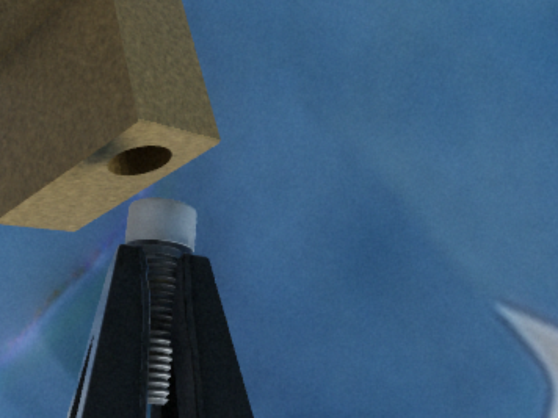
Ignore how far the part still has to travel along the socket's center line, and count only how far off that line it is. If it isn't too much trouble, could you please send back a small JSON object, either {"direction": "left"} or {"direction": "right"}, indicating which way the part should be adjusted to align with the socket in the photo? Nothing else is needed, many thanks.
{"direction": "left"}

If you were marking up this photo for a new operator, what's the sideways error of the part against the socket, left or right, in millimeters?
Right, 2.7 mm

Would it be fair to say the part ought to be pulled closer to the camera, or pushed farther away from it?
pushed

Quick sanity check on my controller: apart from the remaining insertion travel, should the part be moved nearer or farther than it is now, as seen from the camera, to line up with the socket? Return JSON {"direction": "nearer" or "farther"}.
{"direction": "farther"}

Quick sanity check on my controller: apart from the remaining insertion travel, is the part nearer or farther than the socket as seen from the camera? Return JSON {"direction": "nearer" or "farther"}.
{"direction": "nearer"}

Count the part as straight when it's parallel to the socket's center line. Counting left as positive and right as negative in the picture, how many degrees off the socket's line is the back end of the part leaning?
17.3°

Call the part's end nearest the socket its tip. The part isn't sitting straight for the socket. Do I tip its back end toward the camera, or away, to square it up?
Toward

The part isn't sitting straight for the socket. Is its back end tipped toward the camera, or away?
Away
